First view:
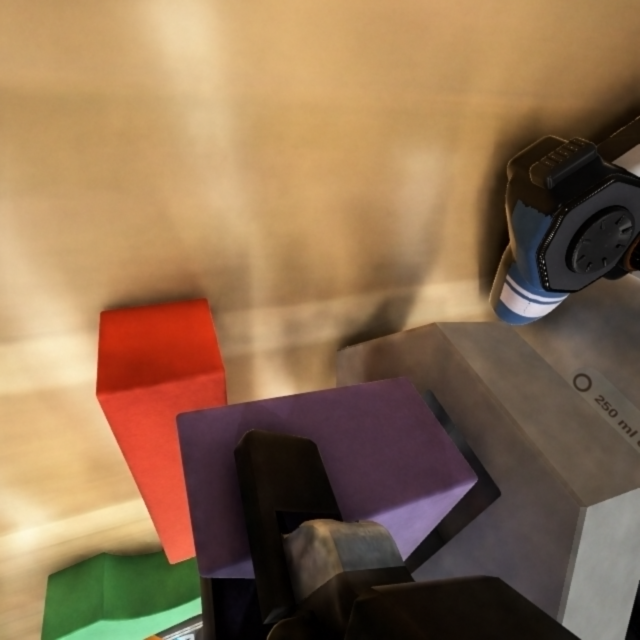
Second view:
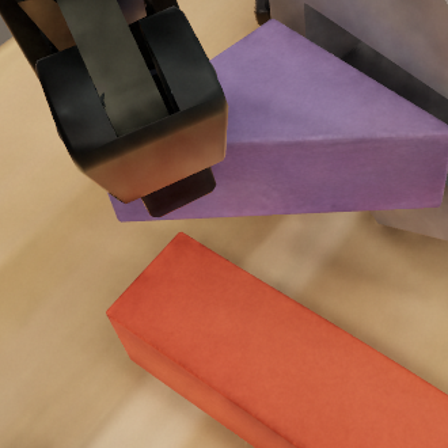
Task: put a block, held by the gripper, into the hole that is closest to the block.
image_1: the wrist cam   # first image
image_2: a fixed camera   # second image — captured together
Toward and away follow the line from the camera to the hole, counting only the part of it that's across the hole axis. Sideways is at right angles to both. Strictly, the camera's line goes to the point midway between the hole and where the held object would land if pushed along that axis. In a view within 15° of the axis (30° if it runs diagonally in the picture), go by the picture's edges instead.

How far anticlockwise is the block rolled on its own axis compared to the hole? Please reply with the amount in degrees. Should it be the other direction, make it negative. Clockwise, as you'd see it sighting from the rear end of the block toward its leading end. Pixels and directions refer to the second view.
0.8

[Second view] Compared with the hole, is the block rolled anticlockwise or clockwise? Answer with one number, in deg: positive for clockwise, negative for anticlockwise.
-0.8

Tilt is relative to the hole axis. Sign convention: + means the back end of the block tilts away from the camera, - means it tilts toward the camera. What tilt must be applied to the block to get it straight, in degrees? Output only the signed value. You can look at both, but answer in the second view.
+3.0

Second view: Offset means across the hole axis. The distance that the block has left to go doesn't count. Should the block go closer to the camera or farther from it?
Closer

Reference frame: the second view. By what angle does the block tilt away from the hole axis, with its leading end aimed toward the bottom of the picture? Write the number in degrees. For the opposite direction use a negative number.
-2.1

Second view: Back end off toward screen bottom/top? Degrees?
Toward screen bottom, 2.1°

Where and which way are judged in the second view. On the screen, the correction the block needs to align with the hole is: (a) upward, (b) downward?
(b) downward

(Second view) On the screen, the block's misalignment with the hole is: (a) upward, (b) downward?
(a) upward
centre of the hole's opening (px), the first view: [411, 493]
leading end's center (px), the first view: [397, 483]
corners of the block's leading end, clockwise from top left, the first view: [407, 374], [482, 478], [389, 579], [347, 486]
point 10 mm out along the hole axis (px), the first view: [389, 499]
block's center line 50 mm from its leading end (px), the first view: [264, 524]
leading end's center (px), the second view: [357, 109]
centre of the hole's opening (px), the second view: [386, 101]
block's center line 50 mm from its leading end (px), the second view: [248, 203]
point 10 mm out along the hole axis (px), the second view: [365, 117]
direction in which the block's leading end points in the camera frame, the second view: [0.65, -0.56, 0.51]
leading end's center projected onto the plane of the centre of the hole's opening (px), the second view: [373, 97]
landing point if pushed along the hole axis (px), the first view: [414, 479]

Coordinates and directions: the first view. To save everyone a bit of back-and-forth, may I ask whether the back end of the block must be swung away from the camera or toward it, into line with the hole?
Toward

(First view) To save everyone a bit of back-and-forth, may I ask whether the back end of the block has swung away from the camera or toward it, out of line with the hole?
Away

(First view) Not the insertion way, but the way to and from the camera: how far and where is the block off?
4.5 mm too close to the camera

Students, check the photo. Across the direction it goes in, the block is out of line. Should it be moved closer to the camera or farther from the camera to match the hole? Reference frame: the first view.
Farther
